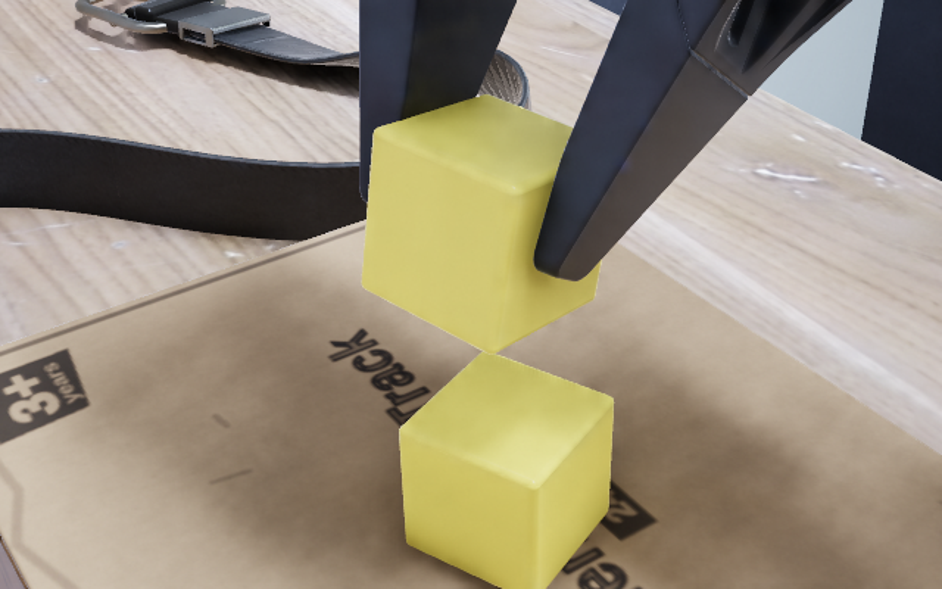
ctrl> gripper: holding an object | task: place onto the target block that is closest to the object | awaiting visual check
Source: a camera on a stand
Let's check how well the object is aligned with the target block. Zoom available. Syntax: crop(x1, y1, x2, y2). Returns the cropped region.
crop(200, 59, 730, 589)
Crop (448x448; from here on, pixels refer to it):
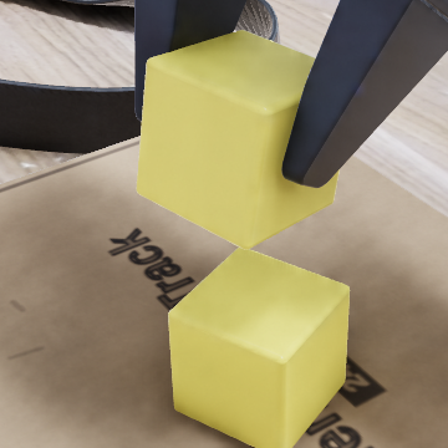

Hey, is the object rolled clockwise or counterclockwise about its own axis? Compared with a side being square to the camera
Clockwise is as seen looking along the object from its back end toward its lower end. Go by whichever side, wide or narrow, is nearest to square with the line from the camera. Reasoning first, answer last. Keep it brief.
Across its lower end, its midline runs from x=181, y=172 to x=293, y=228
Square to the camera, that would run from x=163, y=190 to x=307, y=209
So it's rolled about 36° clockwise
Final answer: Clockwise

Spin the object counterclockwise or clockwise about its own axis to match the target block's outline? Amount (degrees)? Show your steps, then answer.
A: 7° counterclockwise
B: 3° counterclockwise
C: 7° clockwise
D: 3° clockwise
Across its lower end, its midline runs from x=181, y=172 to x=293, y=228
Matched to the target block, that would run from x=176, y=175 to x=297, y=225
So it's rolled about 7° clockwise
Final answer: A

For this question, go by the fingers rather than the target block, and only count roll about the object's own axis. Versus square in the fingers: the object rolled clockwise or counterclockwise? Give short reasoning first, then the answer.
Across its lower end, its midline runs from x=181, y=172 to x=293, y=228
Square in the fingers, that would run from x=177, y=175 to x=297, y=225
So it's rolled about 6° clockwise
Final answer: Clockwise

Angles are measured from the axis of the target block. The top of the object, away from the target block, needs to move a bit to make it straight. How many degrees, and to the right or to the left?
8° to the left

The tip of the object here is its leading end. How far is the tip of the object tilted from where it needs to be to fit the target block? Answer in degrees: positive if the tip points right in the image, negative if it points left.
-8°

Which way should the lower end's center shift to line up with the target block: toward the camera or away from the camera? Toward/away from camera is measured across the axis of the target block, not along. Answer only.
Away

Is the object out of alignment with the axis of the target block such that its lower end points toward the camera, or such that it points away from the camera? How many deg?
Toward, 5°
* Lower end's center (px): x=235, y=199
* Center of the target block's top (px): x=260, y=298
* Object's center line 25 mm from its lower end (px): x=253, y=66
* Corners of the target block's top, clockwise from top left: x=164, y=312, x=239, y=242, x=352, y=284, x=283, y=361
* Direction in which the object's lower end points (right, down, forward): [-0.11, 0.87, 0.47]
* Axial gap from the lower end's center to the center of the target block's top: 22.7 mm
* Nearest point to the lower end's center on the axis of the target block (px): x=259, y=196
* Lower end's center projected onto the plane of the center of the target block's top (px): x=237, y=300
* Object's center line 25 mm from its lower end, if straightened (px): x=232, y=71
